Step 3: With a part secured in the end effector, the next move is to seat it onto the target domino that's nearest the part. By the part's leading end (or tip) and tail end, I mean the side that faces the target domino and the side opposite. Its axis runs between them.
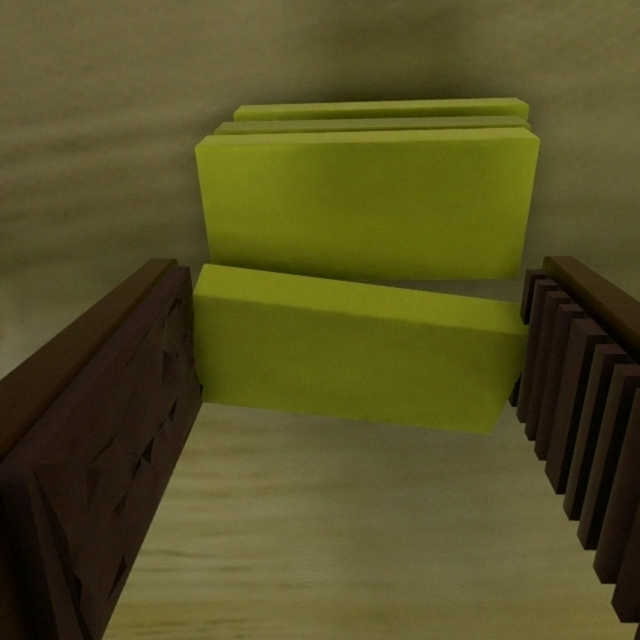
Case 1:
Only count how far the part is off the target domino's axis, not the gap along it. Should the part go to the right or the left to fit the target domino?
It should go to the right.
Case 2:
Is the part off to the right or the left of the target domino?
It's off to the left.
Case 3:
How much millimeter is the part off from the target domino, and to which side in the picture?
2 mm to the left
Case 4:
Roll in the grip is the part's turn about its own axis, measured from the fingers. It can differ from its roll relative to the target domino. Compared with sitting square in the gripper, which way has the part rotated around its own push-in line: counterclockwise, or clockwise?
It has rotated clockwise, by 9 degrees.
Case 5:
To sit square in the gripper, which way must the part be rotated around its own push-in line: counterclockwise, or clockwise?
It must be rotated counterclockwise, by 9 degrees.
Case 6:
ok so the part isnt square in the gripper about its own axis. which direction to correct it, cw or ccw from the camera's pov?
ccw
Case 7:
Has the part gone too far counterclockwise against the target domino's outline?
No
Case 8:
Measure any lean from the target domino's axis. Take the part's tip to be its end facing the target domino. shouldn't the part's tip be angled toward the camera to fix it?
no
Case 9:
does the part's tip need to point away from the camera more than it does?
yes
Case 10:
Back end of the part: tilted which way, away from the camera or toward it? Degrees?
Away from the camera, 9°
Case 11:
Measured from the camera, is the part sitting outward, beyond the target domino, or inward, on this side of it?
Outward
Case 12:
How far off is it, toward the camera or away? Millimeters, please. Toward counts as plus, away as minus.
-18 mm
